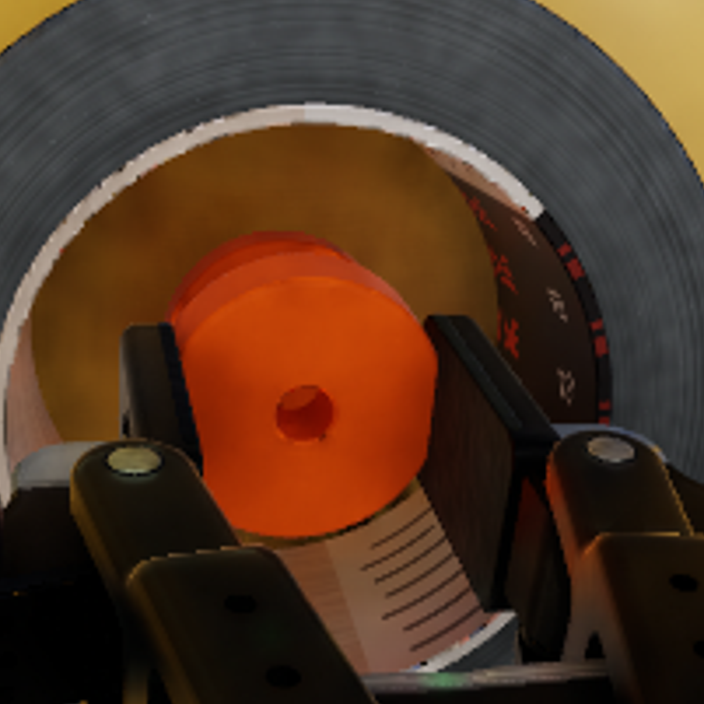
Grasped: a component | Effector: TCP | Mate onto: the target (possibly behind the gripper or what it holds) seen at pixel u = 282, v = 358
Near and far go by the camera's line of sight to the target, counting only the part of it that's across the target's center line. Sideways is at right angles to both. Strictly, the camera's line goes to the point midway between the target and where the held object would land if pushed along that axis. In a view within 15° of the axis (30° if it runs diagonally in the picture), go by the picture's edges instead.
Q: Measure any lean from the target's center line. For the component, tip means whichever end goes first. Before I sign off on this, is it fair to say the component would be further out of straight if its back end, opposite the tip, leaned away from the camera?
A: Yes
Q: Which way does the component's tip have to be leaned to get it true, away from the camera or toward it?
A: Away
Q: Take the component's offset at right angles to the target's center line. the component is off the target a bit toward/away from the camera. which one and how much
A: toward, 5.2 mm
